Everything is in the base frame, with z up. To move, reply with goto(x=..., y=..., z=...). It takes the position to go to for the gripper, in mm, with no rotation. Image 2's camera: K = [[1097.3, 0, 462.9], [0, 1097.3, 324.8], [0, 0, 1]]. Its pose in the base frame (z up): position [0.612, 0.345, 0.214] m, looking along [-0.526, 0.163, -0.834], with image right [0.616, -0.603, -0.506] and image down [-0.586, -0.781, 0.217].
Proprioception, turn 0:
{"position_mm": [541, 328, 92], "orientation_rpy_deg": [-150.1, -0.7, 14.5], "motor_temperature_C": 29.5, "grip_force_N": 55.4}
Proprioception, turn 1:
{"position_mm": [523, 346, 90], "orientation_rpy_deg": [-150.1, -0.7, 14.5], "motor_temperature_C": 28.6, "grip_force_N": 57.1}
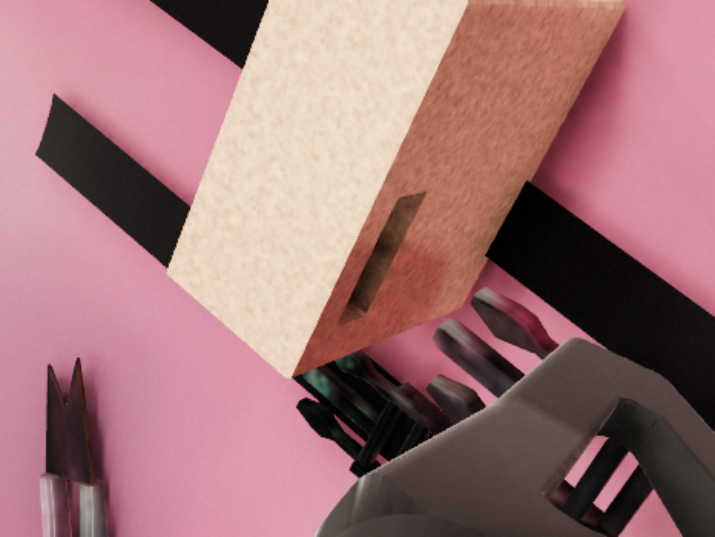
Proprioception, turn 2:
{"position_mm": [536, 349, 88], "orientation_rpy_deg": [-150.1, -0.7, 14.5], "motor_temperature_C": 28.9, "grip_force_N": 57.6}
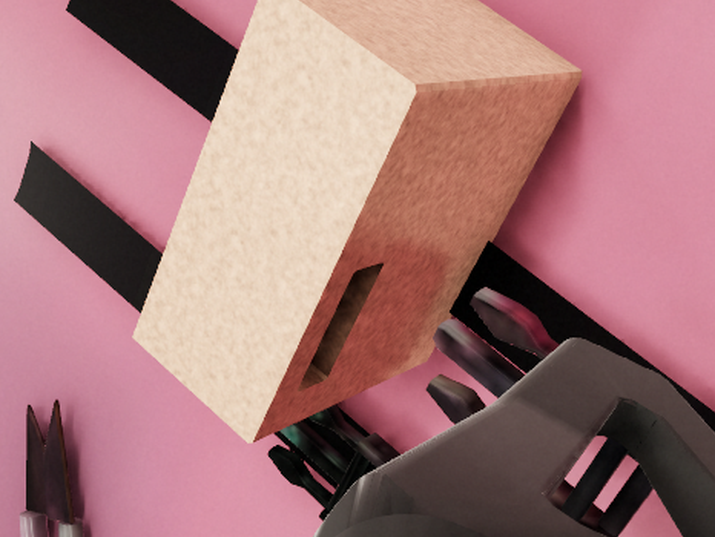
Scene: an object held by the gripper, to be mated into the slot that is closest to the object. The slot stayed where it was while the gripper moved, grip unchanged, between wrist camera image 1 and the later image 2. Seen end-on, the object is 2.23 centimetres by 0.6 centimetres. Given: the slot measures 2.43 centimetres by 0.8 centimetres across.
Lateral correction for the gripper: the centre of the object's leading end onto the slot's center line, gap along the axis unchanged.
goto(x=520, y=345, z=79)

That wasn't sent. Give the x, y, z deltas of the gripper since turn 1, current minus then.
[13, 3, -2]
